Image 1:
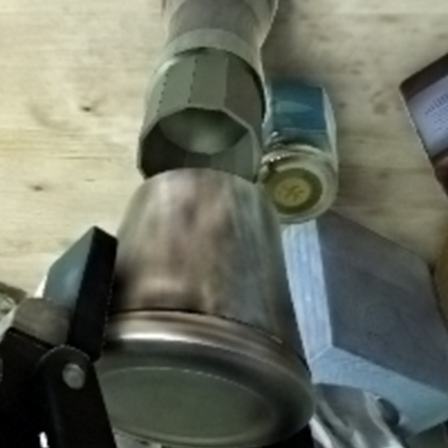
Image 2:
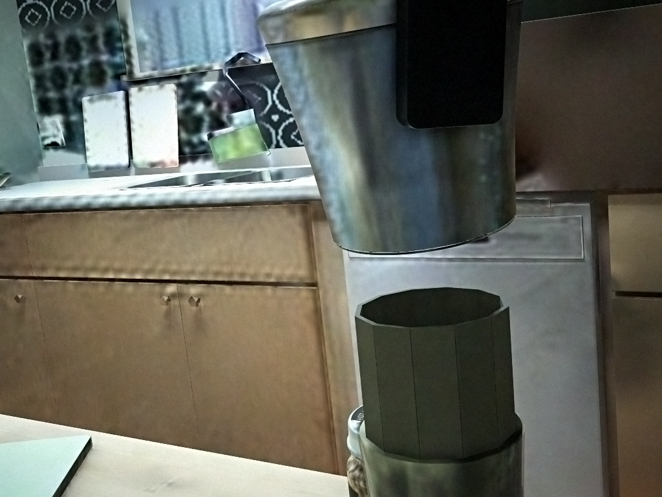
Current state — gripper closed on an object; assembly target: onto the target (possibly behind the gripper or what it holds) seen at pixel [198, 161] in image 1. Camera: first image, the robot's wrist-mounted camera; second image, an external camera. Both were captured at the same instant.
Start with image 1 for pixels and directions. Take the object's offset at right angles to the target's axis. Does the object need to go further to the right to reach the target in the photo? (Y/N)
N

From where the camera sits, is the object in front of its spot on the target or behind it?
behind

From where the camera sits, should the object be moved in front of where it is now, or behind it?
in front

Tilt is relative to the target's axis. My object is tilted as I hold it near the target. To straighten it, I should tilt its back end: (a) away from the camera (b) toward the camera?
b

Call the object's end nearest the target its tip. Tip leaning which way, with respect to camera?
Toward the camera.

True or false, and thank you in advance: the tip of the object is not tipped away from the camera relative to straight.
True
